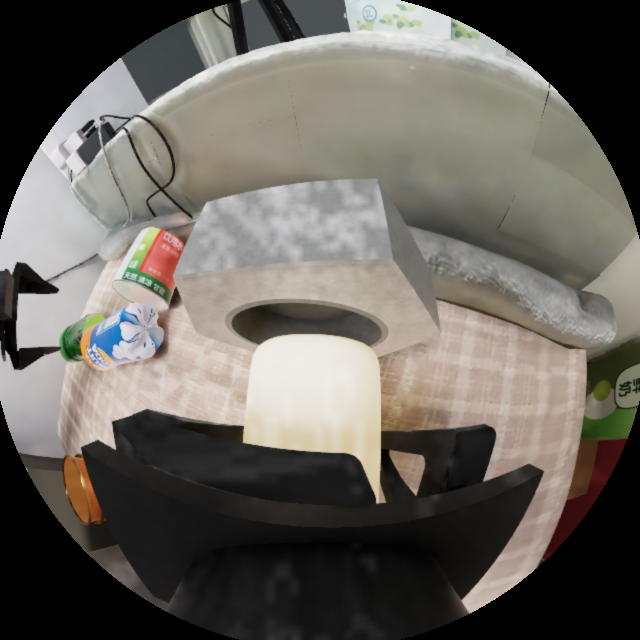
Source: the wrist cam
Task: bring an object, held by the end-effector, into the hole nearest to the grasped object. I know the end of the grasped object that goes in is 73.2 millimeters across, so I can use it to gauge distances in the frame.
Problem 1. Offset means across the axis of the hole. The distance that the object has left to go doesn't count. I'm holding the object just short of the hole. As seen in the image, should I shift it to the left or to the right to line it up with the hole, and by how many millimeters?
To the left, 6 mm

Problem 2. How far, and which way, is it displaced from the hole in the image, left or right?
6 mm right

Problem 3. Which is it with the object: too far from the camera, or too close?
Too far from the camera, 15 mm.

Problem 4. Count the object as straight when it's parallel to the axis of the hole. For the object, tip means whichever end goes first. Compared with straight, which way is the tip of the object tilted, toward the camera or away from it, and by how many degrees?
Away from the camera, 2°

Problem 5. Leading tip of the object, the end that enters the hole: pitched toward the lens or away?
Away

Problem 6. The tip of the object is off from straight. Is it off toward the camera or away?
away
